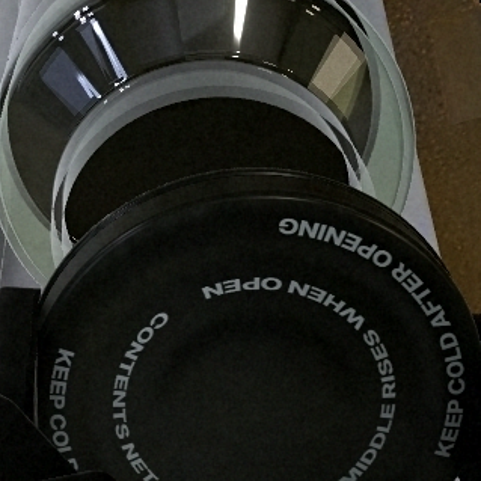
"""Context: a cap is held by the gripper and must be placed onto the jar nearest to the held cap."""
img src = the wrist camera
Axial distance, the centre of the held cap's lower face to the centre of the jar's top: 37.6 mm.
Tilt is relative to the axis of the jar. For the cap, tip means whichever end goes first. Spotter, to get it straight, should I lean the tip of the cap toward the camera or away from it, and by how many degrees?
Toward the camera, 6°
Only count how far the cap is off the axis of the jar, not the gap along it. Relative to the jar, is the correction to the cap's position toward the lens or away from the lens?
Toward the lens
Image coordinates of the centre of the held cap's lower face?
(241, 373)
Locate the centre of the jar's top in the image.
(211, 237)
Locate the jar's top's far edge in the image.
(240, 369)
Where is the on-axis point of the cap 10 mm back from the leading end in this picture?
(253, 407)
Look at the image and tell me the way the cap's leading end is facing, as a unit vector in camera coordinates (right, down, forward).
[0.06, -0.32, 0.94]
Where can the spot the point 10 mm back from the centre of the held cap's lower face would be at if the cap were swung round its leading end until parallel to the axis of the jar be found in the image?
(250, 414)
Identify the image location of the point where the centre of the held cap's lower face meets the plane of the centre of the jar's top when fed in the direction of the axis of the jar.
(215, 254)
